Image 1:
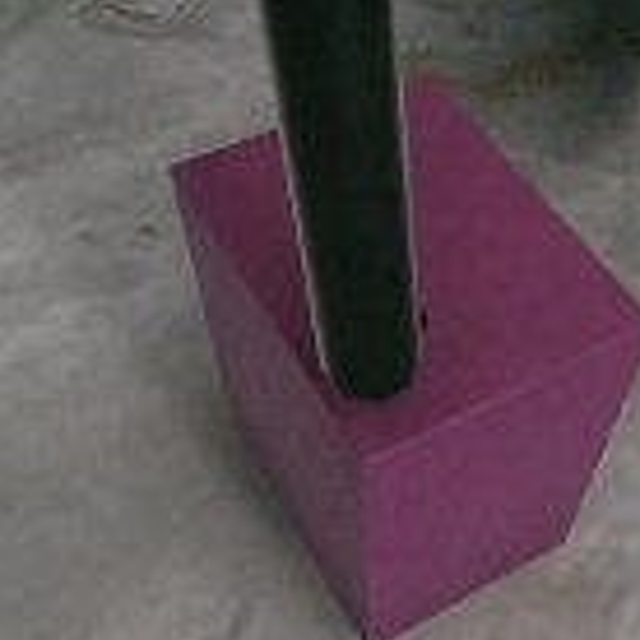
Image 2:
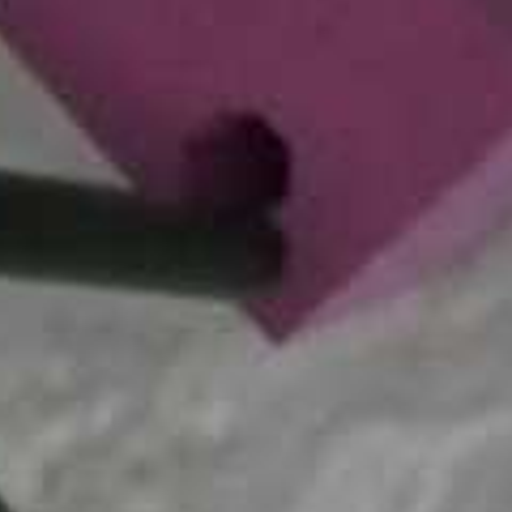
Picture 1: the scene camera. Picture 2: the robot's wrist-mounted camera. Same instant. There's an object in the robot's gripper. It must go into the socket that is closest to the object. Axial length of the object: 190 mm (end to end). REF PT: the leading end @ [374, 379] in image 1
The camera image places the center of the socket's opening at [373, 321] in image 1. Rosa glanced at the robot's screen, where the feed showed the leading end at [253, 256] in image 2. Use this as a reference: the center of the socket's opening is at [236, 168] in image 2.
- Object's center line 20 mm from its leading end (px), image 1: [347, 164]
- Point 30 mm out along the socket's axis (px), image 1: [374, 14]
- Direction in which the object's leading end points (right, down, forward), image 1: [0.05, 0.68, 0.73]
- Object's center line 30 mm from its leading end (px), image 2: [51, 230]
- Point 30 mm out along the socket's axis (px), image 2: [84, 216]
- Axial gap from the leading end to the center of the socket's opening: 1.0 mm
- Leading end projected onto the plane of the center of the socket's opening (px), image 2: [258, 254]
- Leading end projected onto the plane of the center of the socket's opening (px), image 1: [374, 385]
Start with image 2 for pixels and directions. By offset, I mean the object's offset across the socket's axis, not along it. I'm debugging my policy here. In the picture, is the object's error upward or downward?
Downward
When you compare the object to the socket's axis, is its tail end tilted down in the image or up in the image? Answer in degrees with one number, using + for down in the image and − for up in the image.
-14
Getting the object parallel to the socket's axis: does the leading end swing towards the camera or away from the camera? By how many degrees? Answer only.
Away, 4°
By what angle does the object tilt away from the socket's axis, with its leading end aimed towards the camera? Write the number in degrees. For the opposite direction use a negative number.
4
